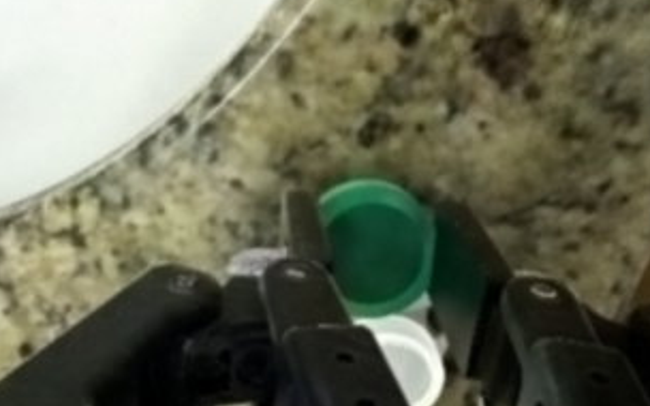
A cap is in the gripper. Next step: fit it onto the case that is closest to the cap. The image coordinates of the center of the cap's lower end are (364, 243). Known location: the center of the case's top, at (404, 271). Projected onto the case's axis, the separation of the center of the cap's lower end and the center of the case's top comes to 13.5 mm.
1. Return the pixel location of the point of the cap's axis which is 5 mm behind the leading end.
(368, 249)

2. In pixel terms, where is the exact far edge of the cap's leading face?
(385, 302)

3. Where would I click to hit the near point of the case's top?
(391, 226)

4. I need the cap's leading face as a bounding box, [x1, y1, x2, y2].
[299, 178, 430, 306]

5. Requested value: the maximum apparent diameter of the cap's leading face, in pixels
132 px

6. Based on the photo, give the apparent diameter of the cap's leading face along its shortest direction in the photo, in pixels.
126 px

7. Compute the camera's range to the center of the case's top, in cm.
20.2 cm

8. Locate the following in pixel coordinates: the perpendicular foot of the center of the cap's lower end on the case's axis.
(415, 299)

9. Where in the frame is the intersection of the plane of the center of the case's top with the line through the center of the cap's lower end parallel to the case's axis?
(357, 217)

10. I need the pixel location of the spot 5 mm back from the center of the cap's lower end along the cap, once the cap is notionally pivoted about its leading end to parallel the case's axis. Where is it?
(367, 253)

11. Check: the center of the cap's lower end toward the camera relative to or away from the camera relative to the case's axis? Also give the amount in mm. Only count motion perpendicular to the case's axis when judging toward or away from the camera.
Toward, 18.6 mm

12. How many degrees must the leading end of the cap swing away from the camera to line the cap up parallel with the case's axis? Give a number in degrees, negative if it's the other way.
-12

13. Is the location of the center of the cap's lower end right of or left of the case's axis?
Left

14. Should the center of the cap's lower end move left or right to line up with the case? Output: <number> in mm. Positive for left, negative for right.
-7.3

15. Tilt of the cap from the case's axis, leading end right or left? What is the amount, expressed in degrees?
Left, 6 deg

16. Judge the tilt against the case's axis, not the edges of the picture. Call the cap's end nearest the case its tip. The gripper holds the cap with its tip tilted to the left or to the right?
The tip is tilted to the left.
